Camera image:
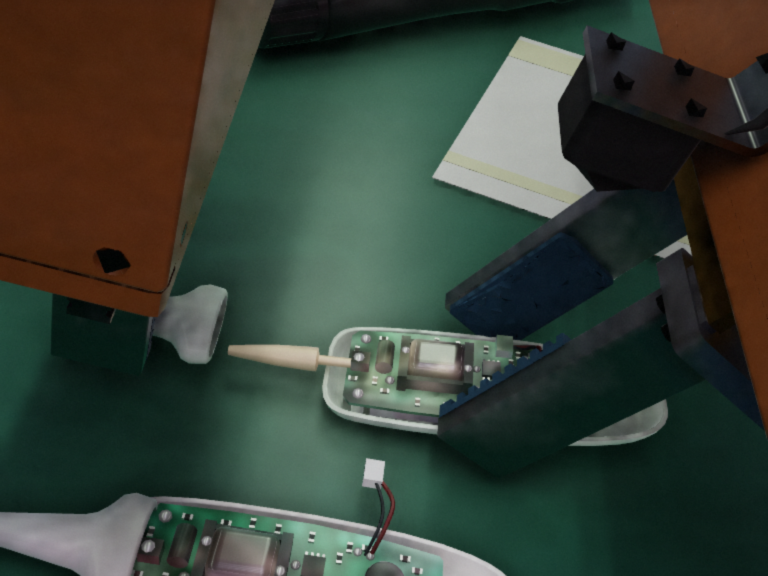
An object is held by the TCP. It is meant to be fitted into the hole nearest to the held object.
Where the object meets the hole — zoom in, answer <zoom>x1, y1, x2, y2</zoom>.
<zoom>160, 250, 330, 420</zoom>
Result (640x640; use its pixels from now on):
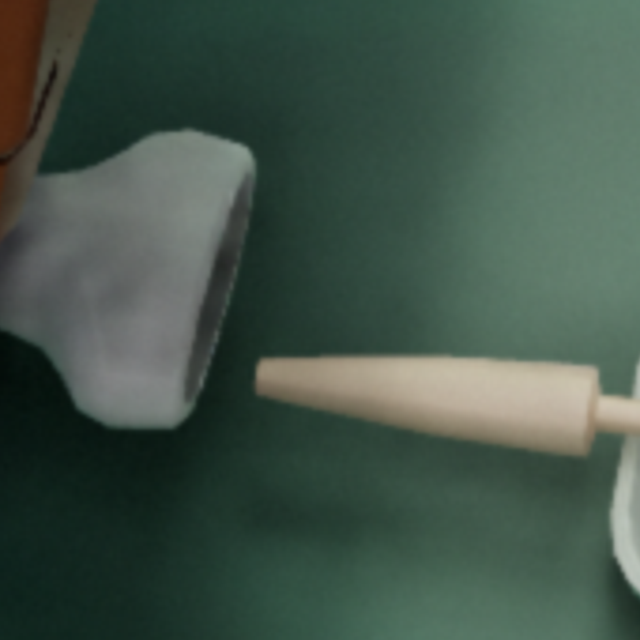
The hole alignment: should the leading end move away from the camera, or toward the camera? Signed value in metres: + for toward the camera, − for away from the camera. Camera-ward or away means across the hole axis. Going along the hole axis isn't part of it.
-0.0016
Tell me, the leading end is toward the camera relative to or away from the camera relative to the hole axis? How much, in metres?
Toward, 0.0016 m
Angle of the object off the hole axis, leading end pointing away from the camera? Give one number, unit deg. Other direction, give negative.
+3.5
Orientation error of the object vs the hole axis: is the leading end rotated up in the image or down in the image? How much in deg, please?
Down, 3.1°
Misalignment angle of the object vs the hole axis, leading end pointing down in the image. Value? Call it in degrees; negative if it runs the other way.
+3.1
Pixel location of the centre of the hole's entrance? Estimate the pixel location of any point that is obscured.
(217, 285)
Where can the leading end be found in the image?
(259, 376)
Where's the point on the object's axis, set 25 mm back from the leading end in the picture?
(598, 413)
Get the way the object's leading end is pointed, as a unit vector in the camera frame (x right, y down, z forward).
[-0.99, -0.10, 0.03]
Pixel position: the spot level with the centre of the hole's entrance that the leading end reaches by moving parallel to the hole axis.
(199, 367)
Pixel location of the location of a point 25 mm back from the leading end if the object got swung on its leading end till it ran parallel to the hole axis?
(596, 431)
